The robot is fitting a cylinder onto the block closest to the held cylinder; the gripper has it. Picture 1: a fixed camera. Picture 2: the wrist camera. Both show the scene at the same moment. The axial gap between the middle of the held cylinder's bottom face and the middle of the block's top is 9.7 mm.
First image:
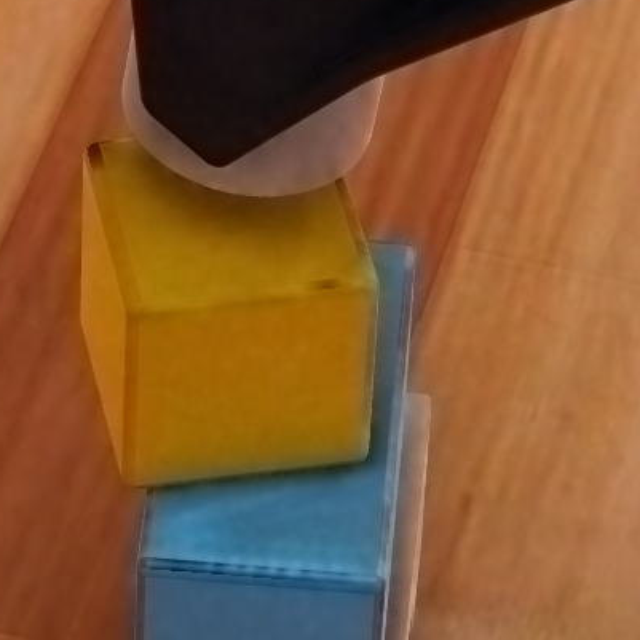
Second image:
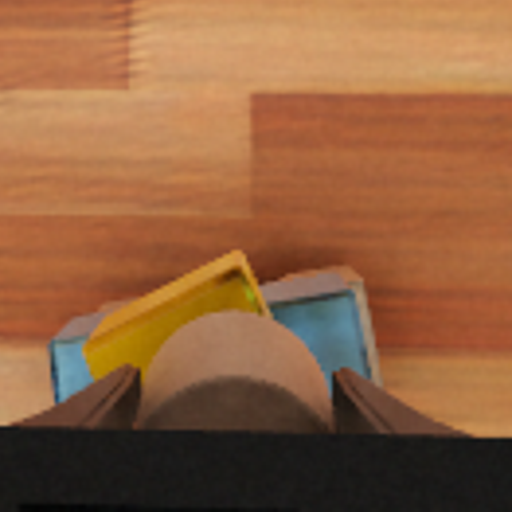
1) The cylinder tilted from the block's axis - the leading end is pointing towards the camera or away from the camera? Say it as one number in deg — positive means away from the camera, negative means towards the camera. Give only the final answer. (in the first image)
+1.5
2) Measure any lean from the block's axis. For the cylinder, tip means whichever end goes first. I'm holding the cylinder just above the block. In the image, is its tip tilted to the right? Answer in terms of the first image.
No
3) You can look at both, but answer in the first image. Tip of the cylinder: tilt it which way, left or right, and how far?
6.4° to the right
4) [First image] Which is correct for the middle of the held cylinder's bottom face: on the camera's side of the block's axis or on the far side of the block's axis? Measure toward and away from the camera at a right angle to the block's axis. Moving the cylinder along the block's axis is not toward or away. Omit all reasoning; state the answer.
Far side
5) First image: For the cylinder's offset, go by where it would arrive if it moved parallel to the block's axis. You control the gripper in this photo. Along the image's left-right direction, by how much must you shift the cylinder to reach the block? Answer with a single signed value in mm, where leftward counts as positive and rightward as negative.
+1.4 mm
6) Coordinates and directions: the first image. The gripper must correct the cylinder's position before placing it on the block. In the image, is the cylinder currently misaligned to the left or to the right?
To the right
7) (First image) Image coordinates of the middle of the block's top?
[230, 208]
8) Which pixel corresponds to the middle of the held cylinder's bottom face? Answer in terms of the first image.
[246, 113]
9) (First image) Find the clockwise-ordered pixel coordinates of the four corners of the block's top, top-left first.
[81, 138], [327, 111], [382, 281], [128, 310]
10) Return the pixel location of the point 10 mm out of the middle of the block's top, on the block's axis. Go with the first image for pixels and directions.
[232, 143]
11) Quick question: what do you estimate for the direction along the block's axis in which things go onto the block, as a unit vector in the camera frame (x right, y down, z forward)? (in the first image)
[-0.05, 0.75, 0.65]
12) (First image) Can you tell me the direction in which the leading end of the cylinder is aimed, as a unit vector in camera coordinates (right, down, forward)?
[-0.17, 0.73, 0.67]
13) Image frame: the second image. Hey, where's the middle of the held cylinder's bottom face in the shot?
[235, 412]
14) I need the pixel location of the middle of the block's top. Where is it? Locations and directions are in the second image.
[198, 395]
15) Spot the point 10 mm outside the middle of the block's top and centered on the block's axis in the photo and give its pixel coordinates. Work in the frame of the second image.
[196, 411]
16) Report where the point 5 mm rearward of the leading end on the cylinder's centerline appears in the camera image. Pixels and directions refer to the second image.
[235, 425]
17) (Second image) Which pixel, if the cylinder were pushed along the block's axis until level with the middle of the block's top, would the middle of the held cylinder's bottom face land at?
[235, 397]
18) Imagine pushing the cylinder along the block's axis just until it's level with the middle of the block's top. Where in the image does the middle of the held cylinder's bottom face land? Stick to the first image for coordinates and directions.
[243, 176]
